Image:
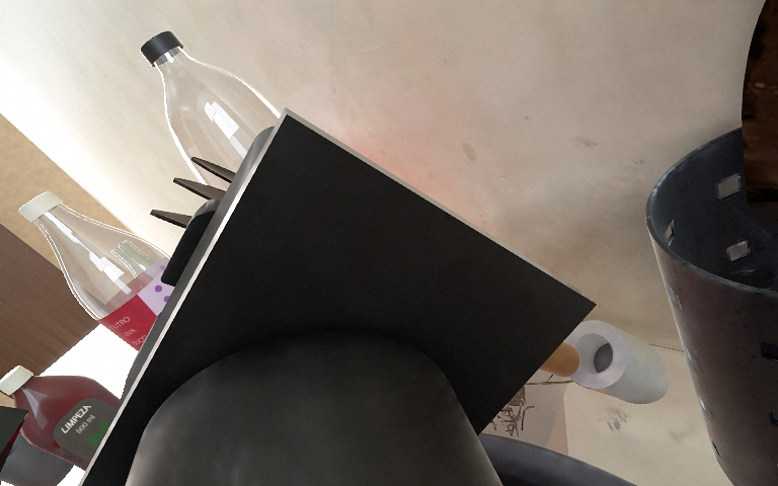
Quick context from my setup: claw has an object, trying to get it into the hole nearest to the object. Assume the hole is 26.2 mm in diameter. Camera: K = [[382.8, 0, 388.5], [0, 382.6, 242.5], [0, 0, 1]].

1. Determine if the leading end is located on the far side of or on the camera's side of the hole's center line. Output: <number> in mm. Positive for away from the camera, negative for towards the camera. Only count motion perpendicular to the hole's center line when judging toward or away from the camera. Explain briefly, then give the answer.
Leading end at (566, 361), hole at (592, 353)
Gap along the axis ≈ 15.3 mm
Pushed straight in, it lands at (579, 365)
Its miss has a component of 8.3 px away from the camera
Scale that way ≈ 1.53 px/mm
Offset = 8.3 / 1.53 = 5.4 mm
Answer: 5.4

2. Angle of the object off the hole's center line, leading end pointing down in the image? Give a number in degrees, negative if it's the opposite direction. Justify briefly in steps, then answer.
Leading end at (566, 361)
50 mm back along its center line: (516, 338)
If it were straight, that would be at (517, 343)
The difference has a component of 3.7 px up in the image
At about 1.74 px/mm, that's 3.7 / 1.74 = 2.1 mm
Its rear end leans asin(2.1 / 50) = 2° that way, so its leading end points down in the image
Answer: 2

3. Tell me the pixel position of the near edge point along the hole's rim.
(612, 360)

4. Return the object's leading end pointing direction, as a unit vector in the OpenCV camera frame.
[0.80, 0.40, 0.45]
